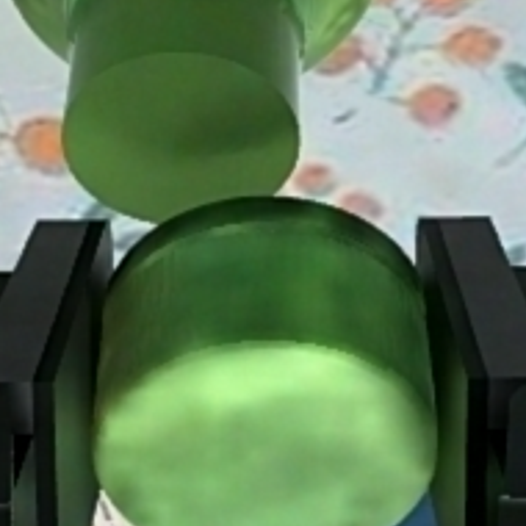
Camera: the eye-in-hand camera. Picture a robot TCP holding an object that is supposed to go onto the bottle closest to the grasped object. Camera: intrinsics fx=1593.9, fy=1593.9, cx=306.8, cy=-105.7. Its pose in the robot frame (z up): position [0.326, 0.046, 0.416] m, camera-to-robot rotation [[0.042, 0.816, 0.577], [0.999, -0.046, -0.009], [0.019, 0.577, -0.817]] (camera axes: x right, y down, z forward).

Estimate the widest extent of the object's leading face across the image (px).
323 px
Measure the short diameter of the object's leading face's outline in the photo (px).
230 px
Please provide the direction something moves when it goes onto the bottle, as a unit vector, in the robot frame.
[0.00, 0.00, -1.00]
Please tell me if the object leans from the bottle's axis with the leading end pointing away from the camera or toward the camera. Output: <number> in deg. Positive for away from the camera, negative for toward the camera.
4
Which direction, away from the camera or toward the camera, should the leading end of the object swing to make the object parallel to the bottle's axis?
toward
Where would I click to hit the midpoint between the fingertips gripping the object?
(265, 343)
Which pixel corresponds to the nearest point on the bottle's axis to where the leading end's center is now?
(170, 315)
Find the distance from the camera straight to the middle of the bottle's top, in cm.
17.1 cm
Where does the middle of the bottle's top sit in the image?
(181, 143)
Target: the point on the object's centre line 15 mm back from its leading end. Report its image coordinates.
(265, 446)
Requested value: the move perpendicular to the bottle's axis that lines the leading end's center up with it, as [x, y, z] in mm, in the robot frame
[-0.6, -8.9, 0.0]
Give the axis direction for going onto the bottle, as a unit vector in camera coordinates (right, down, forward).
[-0.02, -0.58, 0.82]
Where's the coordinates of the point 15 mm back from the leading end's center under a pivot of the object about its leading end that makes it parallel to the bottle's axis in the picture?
(265, 453)
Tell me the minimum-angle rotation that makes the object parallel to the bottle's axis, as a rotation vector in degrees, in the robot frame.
[0, 4, 0]
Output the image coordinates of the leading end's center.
(265, 315)
